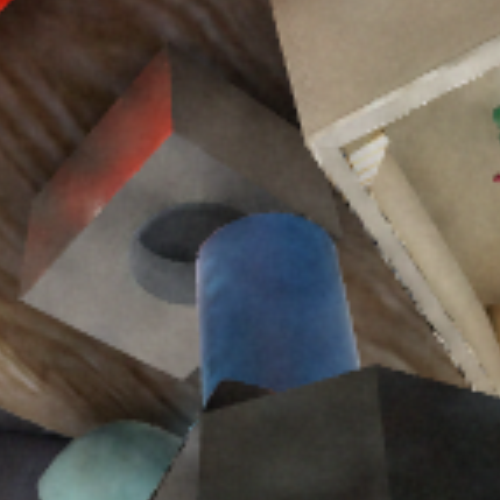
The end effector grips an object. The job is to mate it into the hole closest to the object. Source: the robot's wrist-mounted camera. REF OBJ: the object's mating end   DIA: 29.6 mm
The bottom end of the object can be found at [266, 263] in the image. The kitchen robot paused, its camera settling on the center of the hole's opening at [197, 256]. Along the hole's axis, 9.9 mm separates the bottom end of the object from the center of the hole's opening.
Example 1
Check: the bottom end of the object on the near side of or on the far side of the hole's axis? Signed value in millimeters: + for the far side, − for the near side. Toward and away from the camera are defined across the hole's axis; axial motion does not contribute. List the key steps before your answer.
Leading end at [266, 263], hole at [197, 256]
Gap along the axis ≈ 9.9 mm
Pushed straight in, it lands at [261, 233]
Its miss has a component of 15.7 px to the near side
Scale that way ≈ 3.49 px/mm
Offset = 15.7 / 3.49 = 4.5 mm
=> -4.5
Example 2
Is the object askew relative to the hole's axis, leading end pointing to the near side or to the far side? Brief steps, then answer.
Leading end at [266, 263]
30 mm back along its center line: [281, 377]
If it were straight, that would be at [283, 370]
The difference has a component of 6.3 px to the far side
At about 3.54 px/mm, that's 6.3 / 3.54 = 1.8 mm
Its tail end leans asin(1.8 / 30) = 3° that way, so its leading end points to the near side
=> Near side
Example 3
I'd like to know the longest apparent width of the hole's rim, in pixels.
139
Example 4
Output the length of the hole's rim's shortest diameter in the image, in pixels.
105
